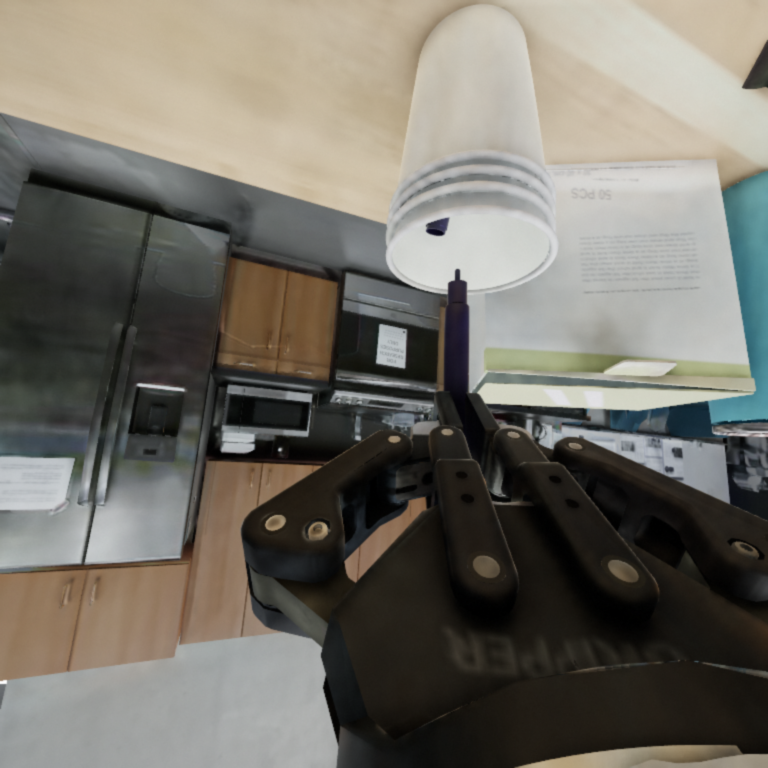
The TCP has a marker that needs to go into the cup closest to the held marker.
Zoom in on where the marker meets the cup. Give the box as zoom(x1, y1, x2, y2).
zoom(310, 120, 600, 410)
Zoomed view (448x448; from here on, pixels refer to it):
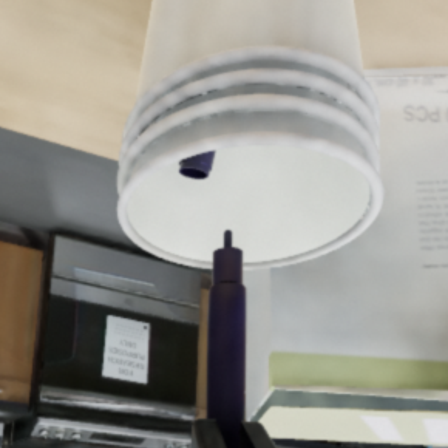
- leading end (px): [228, 229]
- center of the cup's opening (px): [243, 219]
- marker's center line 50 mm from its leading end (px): [225, 387]
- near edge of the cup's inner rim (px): [246, 145]
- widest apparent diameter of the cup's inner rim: 246 px
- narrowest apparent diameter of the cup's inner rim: 121 px
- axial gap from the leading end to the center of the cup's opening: 3 mm
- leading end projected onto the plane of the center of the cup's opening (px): [228, 219]

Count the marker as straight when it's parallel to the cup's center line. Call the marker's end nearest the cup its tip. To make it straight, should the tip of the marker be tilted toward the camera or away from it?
The tip should be tilted 4° away from the camera.

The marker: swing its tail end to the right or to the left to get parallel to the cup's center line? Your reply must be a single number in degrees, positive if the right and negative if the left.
0

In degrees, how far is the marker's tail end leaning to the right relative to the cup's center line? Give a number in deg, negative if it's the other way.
0
